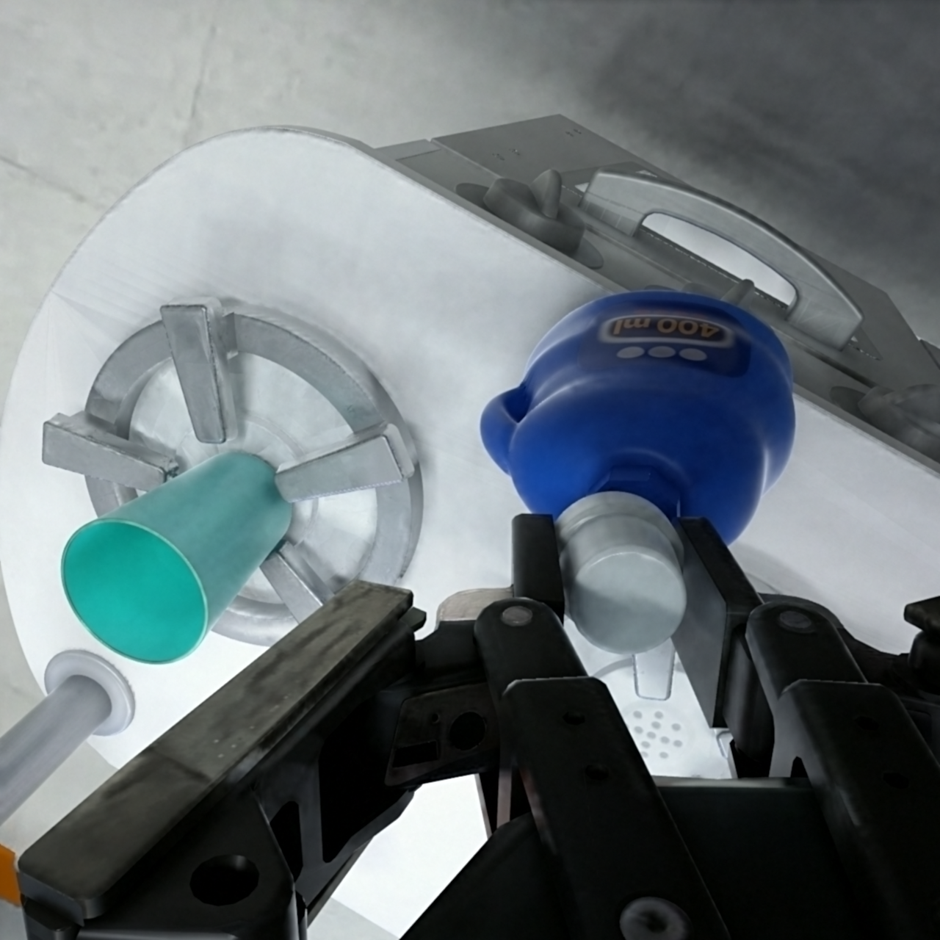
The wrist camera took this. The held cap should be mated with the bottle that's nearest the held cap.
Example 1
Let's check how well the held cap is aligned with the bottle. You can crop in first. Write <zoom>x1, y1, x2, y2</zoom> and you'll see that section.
<zoom>510, 400, 780, 670</zoom>
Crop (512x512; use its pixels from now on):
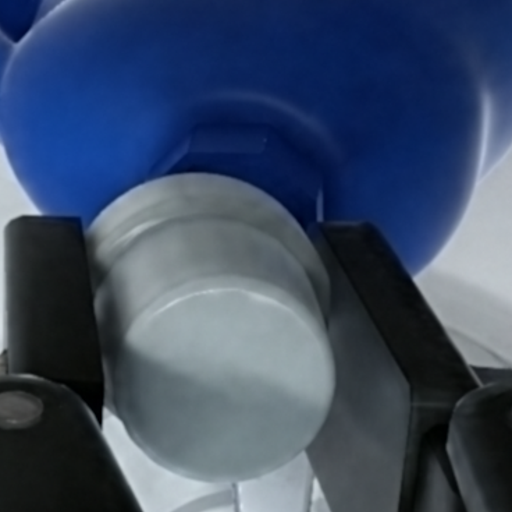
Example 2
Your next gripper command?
Swing the held cap's tail end 11° left and 12° to the far side, pivoting on its leading end. Shift the held cap 2.0 mm right and 1.0 mm to the near side. Then guide it straight on.
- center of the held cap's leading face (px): [191, 293]
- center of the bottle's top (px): [227, 233]
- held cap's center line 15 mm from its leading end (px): [210, 348]
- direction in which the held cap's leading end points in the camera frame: [0.04, -0.24, 0.97]
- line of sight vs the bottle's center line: 26°
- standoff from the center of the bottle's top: 12.9 mm
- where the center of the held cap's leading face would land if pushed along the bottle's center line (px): [207, 237]
